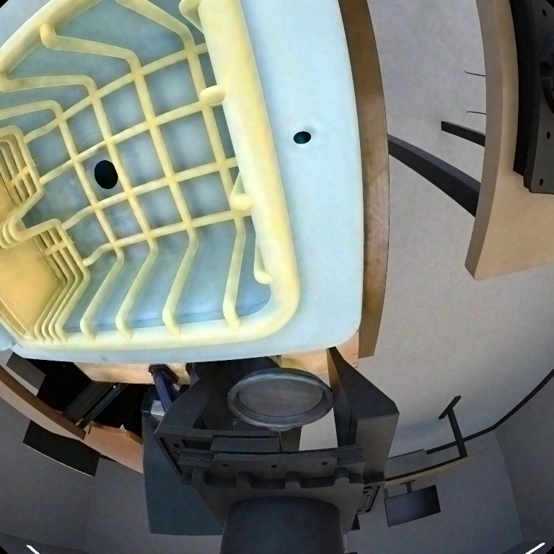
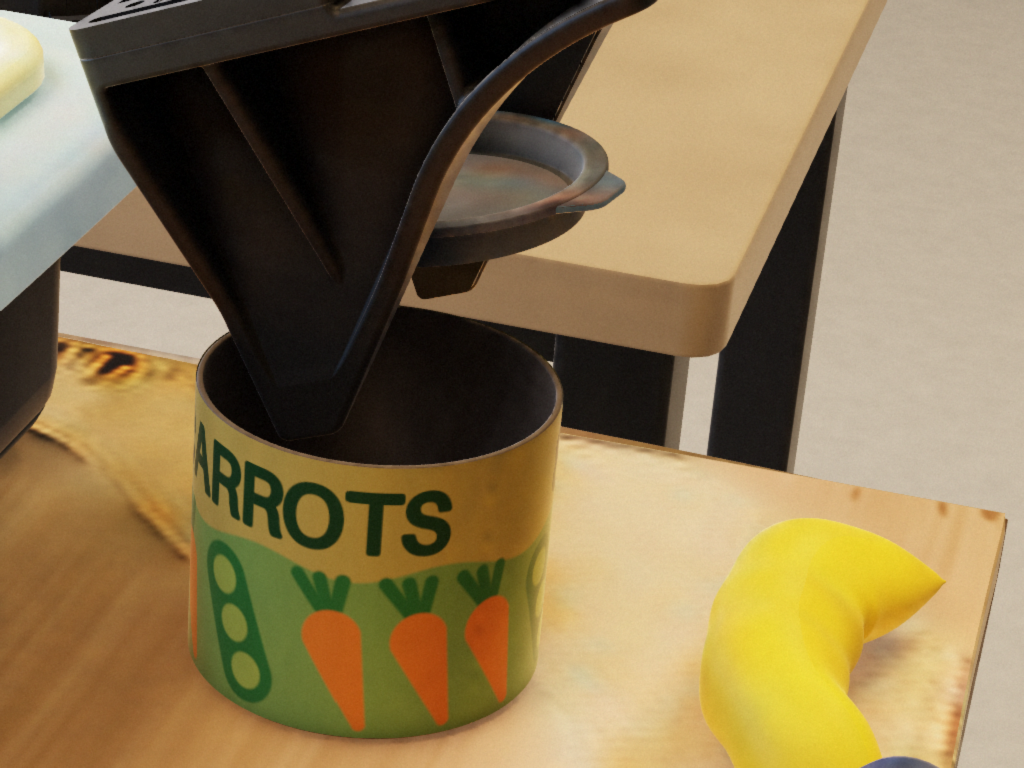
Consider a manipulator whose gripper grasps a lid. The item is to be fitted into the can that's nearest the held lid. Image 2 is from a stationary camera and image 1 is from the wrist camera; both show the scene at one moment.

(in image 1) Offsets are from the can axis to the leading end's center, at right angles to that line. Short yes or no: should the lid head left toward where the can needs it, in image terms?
Yes

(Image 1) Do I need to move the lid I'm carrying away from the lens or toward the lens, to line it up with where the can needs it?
I need to move it away from the lens.

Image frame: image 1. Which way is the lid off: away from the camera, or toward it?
toward

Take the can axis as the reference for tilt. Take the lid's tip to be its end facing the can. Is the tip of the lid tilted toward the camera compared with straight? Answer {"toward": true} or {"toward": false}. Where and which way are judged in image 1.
{"toward": false}

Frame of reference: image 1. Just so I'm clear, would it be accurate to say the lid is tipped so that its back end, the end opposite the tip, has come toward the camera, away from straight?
Yes
